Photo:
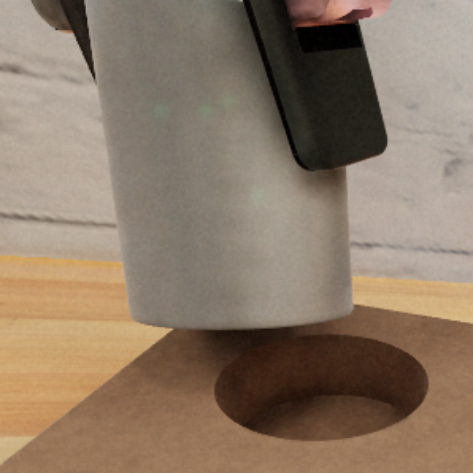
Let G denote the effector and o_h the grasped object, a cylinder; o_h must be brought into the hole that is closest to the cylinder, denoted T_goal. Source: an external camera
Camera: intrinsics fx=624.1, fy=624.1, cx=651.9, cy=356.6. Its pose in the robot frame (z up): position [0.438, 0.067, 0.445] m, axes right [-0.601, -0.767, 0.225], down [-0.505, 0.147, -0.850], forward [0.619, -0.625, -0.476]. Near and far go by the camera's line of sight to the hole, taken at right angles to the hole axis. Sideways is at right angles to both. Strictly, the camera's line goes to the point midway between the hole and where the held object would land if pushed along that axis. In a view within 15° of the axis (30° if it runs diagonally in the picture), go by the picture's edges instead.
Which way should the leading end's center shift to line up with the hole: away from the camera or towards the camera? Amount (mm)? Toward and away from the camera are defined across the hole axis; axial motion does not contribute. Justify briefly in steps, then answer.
Leading end at (250, 312), hole at (328, 381)
Gap along the axis ≈ 11.6 mm
Pushed straight in, it lands at (254, 355)
Its miss has a component of 29.8 px away from the camera
Scale that way ≈ 2.25 px/mm
Offset = 29.8 / 2.25 = 13.2 mm
Answer: towards, 13.2 mm
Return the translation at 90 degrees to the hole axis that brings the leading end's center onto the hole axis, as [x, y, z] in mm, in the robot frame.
[-15.8, -12.4, 0.0]
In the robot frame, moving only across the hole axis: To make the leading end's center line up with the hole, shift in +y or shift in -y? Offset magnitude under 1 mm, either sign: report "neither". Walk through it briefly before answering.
Move right ≈ 15.0 mm, along [-0.18, -0.98, 0.00]
Move away from the camera ≈ -13.3 mm, along [0.98, -0.18, 0.00]
y: 15.0 × -0.98 + -13.3 × -0.18 = -12.3 mm
Answer: -y
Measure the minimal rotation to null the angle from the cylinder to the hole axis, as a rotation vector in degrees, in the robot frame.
[-3, -19, 0]
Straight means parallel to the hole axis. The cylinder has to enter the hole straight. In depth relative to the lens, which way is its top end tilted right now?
Away from the lens
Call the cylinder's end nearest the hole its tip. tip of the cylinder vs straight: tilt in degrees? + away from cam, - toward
-19°
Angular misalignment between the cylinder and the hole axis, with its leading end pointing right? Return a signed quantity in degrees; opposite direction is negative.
1
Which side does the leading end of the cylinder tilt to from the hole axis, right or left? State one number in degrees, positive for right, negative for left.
1
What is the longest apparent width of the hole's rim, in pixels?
214 px
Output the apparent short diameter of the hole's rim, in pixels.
106 px
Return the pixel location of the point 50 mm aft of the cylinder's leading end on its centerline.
(229, 81)
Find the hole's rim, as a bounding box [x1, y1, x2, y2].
[214, 334, 428, 440]
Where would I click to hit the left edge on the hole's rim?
(214, 388)
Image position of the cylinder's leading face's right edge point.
(353, 309)
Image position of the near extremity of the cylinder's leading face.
(245, 329)
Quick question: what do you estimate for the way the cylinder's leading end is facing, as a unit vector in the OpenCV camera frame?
[-0.05, 0.97, 0.23]
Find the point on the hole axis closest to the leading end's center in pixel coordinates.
(327, 339)
